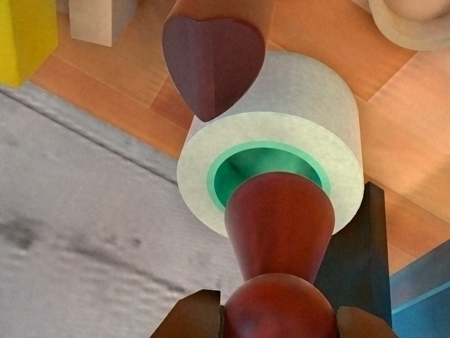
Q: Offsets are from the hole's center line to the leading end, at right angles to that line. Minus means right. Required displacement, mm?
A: 6 mm
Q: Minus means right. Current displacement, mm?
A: -6 mm
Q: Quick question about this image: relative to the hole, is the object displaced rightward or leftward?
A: It's displaced rightward.
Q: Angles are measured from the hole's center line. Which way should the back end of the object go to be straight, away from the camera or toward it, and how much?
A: Away from the camera, 15.6 degrees.
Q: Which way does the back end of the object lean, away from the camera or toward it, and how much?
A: Toward the camera, 15.6 degrees.
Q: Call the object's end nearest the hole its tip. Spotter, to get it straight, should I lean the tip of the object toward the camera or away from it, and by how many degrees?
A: Toward the camera, 15.6°
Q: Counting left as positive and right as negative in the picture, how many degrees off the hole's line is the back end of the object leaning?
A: -2.6°
